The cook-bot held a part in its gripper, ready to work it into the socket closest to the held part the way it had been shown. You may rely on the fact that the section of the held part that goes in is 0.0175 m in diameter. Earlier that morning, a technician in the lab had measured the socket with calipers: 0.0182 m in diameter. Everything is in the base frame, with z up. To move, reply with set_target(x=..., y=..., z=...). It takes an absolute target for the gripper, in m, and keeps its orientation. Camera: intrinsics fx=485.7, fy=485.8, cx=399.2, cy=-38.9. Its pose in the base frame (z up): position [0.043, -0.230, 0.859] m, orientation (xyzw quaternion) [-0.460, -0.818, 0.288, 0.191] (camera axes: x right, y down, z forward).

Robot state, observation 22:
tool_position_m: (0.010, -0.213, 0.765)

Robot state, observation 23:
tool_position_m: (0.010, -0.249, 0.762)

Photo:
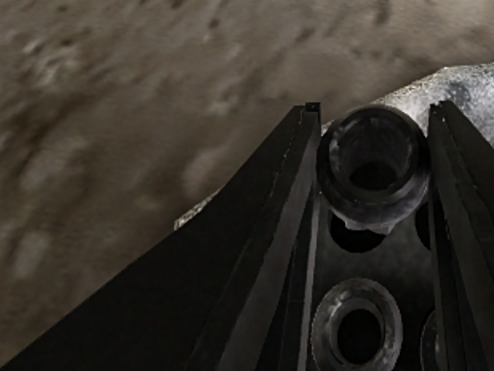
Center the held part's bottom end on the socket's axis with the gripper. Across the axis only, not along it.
set_target(x=0.008, y=-0.255, z=0.762)

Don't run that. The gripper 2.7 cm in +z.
set_target(x=0.010, y=-0.249, z=0.789)
